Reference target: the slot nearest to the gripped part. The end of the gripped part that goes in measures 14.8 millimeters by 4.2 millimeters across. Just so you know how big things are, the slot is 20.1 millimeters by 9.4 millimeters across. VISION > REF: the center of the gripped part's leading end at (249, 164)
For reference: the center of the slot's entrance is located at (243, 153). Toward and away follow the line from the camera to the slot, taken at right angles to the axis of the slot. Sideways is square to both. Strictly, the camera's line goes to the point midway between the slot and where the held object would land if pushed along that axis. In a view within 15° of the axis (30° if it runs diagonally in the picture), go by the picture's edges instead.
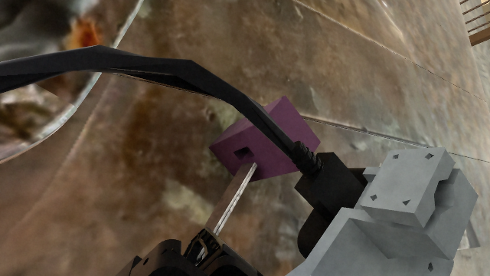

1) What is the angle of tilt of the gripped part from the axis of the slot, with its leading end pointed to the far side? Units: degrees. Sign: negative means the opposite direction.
-1
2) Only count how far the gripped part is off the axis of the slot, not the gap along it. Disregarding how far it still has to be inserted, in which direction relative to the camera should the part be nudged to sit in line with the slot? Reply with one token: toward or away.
toward
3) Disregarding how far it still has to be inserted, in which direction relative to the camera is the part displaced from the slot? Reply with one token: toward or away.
away
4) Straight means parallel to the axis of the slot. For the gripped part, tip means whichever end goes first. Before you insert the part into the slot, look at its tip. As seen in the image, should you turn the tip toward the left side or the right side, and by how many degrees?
The right side, 7 degrees
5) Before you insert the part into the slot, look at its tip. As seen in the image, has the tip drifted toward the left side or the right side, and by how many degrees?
The left side, 7 degrees
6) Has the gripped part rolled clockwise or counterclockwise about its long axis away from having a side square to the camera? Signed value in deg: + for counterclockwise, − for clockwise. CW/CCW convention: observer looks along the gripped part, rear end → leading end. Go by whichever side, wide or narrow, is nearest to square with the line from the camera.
-33
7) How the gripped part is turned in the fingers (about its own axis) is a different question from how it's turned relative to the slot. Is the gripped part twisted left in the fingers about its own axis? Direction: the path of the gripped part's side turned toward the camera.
no
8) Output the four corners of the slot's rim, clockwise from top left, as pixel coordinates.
(232, 152), (247, 146), (255, 155), (240, 160)
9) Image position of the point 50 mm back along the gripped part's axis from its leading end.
(217, 219)
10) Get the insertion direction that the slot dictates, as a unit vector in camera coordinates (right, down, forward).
[0.54, -0.61, 0.58]
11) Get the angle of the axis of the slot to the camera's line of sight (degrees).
57 deg
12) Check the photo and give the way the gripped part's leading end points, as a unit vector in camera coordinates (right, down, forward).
[0.45, -0.69, 0.57]
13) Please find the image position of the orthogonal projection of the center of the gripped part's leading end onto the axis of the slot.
(242, 155)
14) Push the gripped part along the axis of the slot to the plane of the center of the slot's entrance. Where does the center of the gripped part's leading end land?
(251, 162)
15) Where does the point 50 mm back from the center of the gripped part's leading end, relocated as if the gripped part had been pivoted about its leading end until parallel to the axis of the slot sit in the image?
(209, 214)
